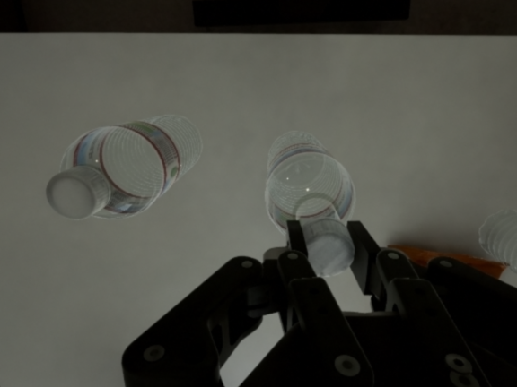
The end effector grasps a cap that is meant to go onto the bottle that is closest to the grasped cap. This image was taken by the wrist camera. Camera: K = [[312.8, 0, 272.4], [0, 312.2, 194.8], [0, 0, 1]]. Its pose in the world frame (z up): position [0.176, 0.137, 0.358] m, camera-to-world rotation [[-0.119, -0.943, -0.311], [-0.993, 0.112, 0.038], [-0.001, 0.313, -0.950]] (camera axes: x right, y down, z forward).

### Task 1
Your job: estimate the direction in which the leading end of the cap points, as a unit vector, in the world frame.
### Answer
[0.14, 0.00, -0.99]
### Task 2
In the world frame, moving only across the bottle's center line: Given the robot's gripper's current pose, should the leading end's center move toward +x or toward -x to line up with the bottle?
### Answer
+x
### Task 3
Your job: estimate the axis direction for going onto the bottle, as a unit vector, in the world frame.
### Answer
[0.00, 0.00, -1.00]
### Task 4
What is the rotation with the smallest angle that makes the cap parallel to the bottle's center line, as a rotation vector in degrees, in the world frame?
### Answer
[0, 8, 0]
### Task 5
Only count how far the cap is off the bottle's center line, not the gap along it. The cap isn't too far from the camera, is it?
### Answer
Yes, it is.
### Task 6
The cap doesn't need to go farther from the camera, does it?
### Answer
No, it doesn't.
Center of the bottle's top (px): (316, 216)
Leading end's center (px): (322, 239)
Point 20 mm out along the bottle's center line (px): (320, 230)
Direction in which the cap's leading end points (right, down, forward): [-0.02, -0.45, 0.90]
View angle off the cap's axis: 36 deg
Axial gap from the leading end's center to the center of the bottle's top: 24.8 mm
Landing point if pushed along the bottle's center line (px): (316, 221)
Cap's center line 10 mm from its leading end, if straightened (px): (325, 248)
